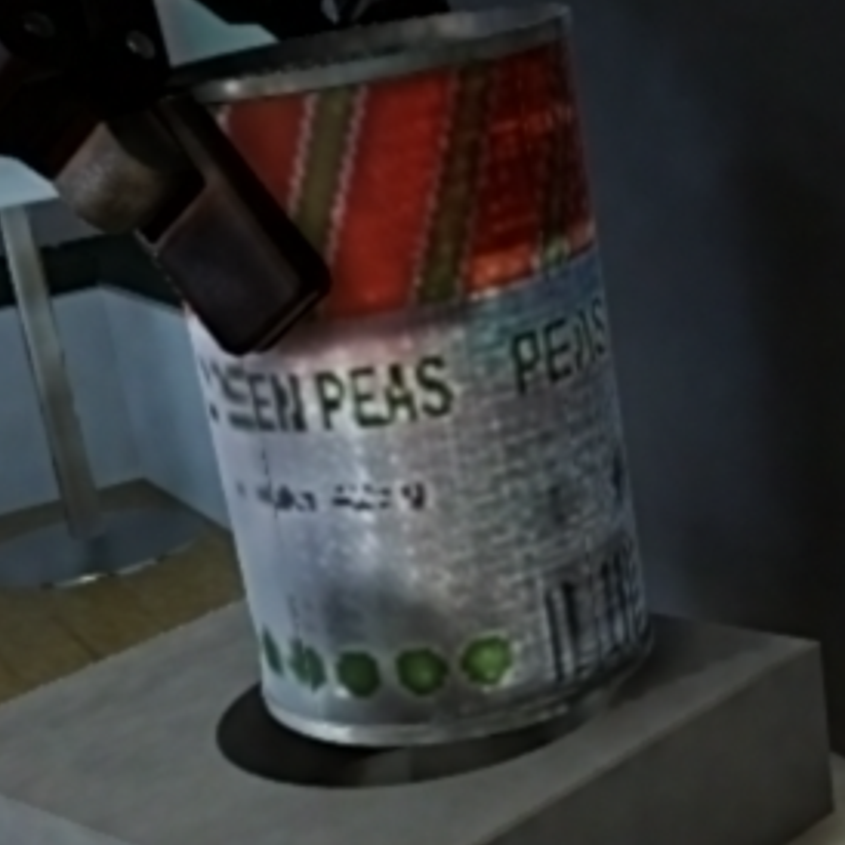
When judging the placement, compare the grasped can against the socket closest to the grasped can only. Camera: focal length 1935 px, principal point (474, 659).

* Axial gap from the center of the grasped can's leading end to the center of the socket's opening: 3 mm
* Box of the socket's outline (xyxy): [216, 623, 618, 788]

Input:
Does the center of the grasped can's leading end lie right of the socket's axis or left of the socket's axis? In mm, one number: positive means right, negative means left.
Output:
9

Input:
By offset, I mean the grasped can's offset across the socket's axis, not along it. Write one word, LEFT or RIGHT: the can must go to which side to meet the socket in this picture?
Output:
LEFT

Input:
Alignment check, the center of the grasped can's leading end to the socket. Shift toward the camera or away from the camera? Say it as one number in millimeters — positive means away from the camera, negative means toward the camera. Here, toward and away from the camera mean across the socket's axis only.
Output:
-9

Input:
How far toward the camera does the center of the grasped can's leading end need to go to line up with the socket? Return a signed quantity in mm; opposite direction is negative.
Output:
9
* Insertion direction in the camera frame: [0.15, 0.92, 0.36]
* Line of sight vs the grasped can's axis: 68°

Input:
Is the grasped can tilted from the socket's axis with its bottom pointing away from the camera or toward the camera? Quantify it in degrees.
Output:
Away, 1°
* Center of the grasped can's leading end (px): (458, 659)
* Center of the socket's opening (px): (416, 698)
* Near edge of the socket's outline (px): (428, 781)
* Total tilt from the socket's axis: 1°
